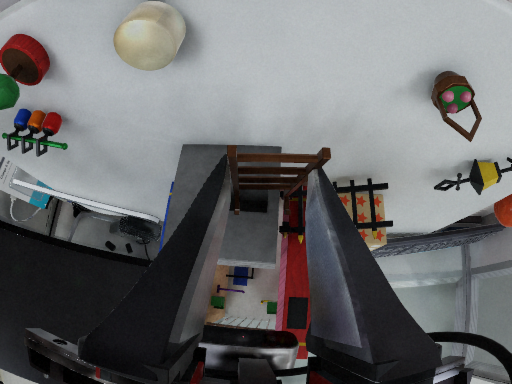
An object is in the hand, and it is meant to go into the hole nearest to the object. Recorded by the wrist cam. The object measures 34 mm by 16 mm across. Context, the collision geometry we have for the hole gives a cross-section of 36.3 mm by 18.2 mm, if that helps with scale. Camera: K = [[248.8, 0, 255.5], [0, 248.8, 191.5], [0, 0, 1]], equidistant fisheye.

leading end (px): (261, 202)
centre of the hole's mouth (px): (241, 198)
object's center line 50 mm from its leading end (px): (270, 187)
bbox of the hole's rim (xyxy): [214, 185, 268, 212]
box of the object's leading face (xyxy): [234, 190, 288, 214]
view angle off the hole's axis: 21°
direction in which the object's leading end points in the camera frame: [-0.05, 0.17, 0.98]
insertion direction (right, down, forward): [0.06, 0.37, 0.93]
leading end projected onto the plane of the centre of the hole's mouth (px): (262, 208)

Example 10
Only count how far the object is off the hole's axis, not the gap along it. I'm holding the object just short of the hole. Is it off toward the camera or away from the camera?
It's off toward the camera.

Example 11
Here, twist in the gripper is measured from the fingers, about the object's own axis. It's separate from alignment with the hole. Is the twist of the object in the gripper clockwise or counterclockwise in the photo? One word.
counterclockwise

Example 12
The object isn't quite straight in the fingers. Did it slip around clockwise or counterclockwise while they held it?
It slipped around counterclockwise, 5 degrees.

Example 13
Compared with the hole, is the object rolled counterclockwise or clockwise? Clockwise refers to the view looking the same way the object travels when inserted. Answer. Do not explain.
counterclockwise

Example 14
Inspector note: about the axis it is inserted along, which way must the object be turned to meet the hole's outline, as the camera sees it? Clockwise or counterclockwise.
clockwise

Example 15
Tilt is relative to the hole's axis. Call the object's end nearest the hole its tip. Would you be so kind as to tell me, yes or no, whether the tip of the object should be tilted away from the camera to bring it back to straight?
No

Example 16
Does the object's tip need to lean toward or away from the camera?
It needs to lean toward the camera.

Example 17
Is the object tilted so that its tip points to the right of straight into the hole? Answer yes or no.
no

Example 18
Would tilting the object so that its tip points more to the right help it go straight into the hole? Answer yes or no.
yes
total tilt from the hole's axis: 13°
